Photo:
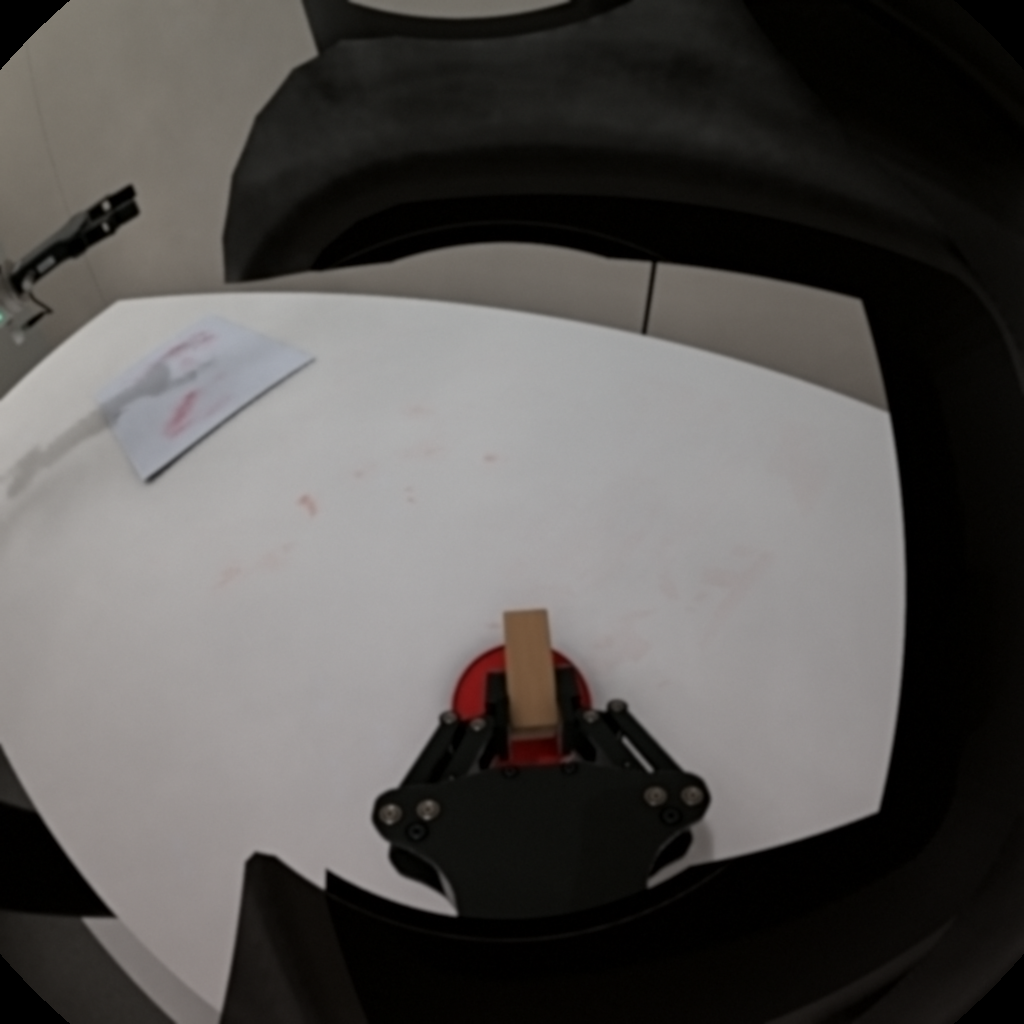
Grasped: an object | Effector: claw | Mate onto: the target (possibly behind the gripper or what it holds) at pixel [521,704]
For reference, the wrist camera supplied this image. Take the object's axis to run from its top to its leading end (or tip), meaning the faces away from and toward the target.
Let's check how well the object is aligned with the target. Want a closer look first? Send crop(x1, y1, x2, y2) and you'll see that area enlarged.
crop(420, 580, 730, 890)
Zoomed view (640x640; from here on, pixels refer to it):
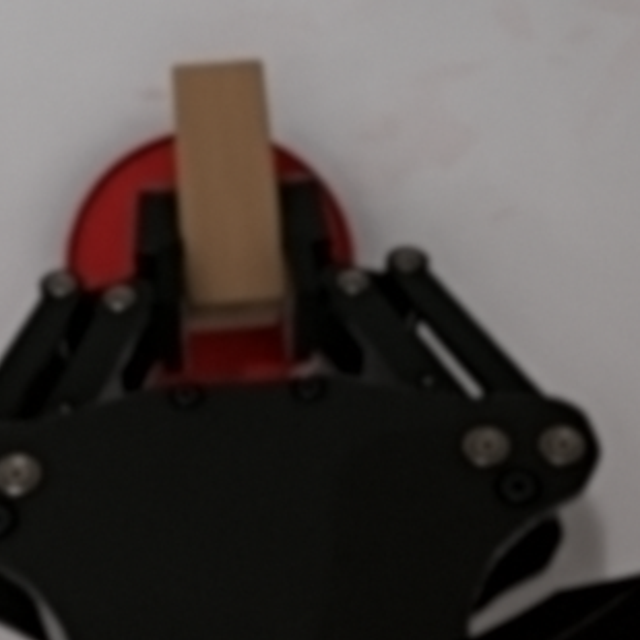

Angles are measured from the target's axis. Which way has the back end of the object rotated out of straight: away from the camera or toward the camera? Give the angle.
Toward the camera, 2.8°

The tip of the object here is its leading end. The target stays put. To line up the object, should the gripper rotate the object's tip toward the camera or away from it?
Rotate the tip 2.8° toward the camera.

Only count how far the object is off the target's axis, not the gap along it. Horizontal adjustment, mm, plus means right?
-3.1 mm

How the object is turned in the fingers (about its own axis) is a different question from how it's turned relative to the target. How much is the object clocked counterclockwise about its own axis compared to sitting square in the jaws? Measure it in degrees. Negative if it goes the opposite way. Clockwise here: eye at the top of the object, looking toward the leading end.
0.8

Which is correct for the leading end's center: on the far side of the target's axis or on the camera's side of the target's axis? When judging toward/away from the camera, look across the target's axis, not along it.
far side

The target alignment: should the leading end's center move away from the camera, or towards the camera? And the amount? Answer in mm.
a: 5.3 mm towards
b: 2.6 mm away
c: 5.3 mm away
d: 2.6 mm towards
d
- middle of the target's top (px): (209, 257)
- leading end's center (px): (224, 219)
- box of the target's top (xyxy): [65, 127, 353, 398]
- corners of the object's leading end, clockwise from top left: (176, 120), (256, 114), (277, 324), (189, 331)
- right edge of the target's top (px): (355, 254)
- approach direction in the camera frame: [0.02, 0.63, 0.78]
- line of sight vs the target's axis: 15.4 deg
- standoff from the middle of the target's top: 19.7 mm
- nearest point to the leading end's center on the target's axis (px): (209, 232)
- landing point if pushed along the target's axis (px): (224, 246)
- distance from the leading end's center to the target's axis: 4.1 mm
